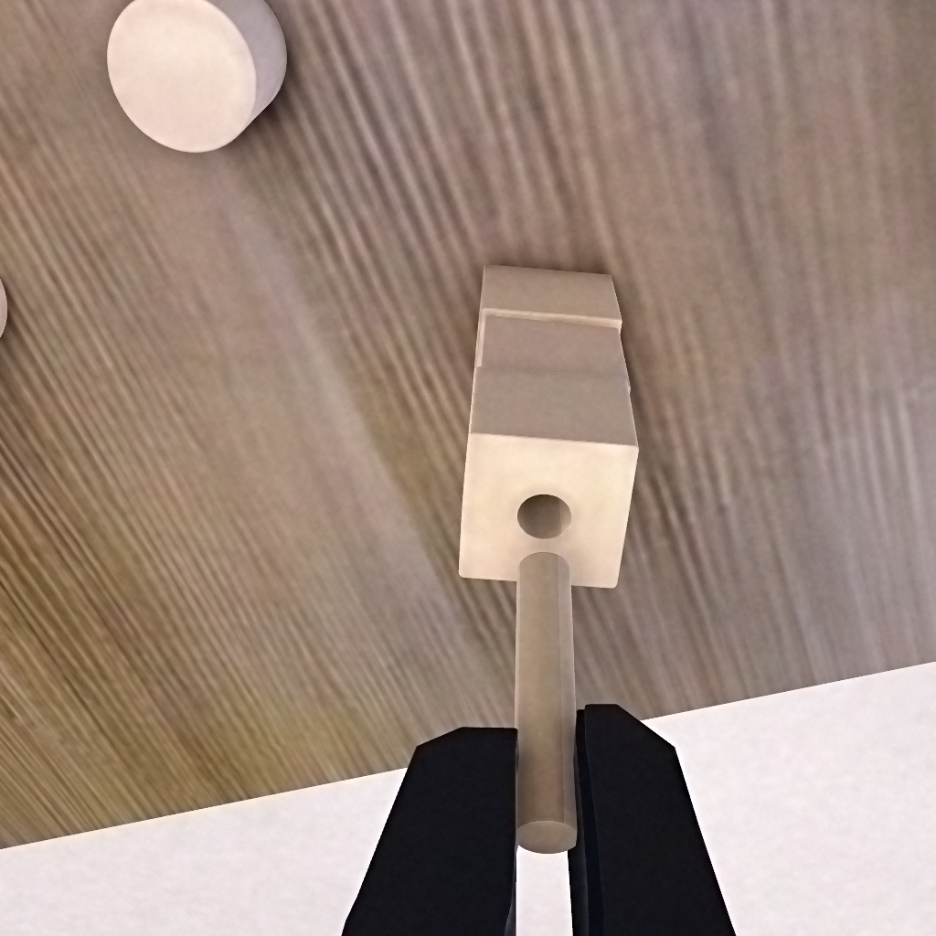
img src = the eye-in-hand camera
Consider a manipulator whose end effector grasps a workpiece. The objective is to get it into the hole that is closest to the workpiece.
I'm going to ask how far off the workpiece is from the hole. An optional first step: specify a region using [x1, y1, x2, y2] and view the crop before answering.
[360, 410, 710, 760]
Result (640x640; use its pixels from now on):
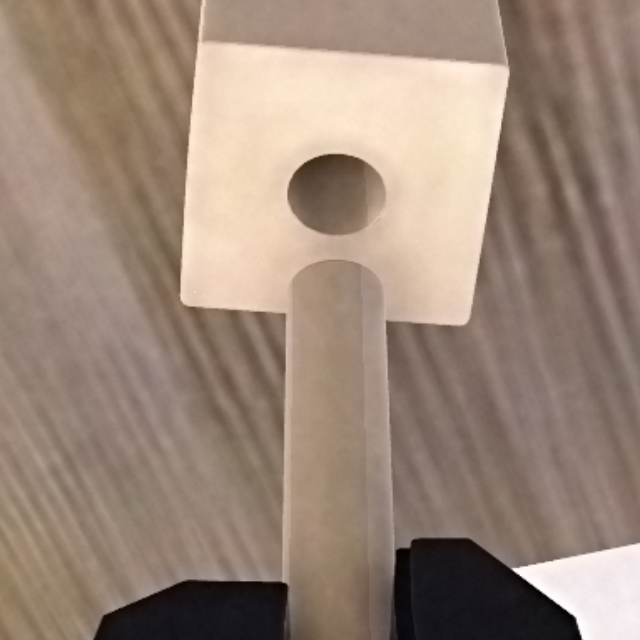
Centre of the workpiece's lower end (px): [335, 290]
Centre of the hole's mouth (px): [336, 196]
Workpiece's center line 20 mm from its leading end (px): [337, 474]
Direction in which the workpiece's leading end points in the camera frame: [0.05, -0.66, 0.75]
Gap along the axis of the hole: 15 mm
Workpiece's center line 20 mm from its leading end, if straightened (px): [341, 444]
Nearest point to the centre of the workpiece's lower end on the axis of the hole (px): [340, 293]
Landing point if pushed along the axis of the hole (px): [332, 193]

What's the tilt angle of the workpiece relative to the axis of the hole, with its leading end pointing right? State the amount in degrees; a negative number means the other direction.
+1

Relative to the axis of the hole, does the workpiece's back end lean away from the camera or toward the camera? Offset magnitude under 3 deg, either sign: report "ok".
Away

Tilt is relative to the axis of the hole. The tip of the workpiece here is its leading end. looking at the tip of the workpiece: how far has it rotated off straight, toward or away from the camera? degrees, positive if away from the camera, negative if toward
-10°
